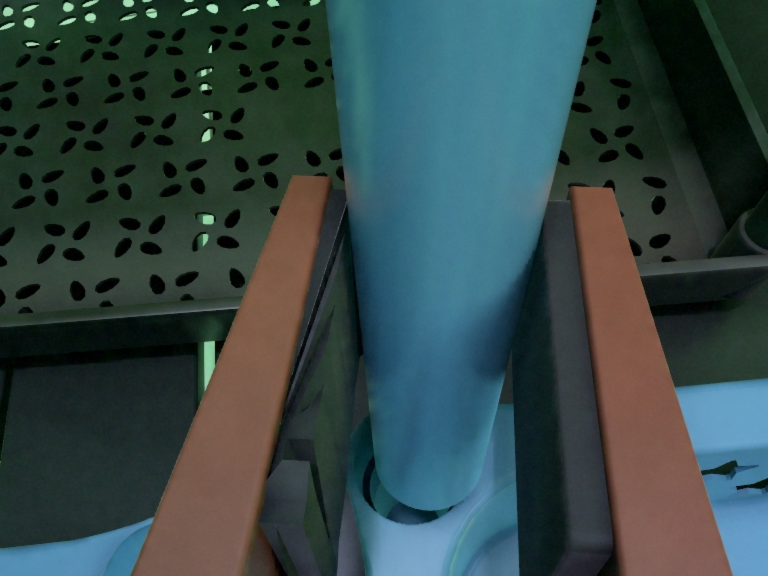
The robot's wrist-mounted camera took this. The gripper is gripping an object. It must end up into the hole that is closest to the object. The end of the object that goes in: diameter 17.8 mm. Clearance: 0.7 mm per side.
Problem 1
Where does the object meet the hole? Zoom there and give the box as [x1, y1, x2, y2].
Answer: [200, 116, 660, 576]
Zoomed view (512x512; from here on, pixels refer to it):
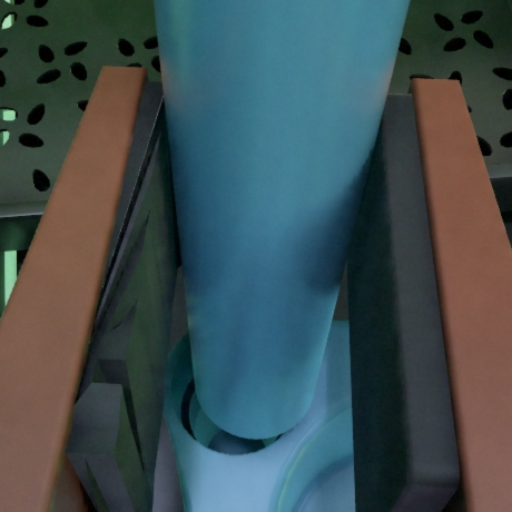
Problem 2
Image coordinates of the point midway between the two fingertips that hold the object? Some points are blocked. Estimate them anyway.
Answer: (270, 173)
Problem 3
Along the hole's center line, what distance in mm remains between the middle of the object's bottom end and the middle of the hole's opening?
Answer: Unclear from nearly end-on: about 0 to 12 mm. A look from the side would help.
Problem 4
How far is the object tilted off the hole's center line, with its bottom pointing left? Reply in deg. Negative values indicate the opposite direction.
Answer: 1
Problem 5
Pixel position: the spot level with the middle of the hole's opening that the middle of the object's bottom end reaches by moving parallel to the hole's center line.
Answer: (253, 389)
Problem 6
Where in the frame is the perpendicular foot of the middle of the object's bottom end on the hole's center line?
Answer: (235, 382)
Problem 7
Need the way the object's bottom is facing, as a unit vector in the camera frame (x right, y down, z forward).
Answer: [0.02, 0.65, 0.76]
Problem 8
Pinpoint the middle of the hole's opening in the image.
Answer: (235, 387)
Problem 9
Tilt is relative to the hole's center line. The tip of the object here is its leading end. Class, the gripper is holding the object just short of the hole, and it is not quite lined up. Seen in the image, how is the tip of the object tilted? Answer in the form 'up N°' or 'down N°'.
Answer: down 12°
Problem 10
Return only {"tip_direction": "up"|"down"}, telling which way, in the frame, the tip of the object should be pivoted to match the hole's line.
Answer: {"tip_direction": "up"}
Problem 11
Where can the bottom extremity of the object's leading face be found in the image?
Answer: (256, 442)
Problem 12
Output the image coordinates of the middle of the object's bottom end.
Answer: (254, 384)
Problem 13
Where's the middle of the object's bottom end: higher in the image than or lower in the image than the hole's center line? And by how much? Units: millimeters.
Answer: Lower, 0.3 mm
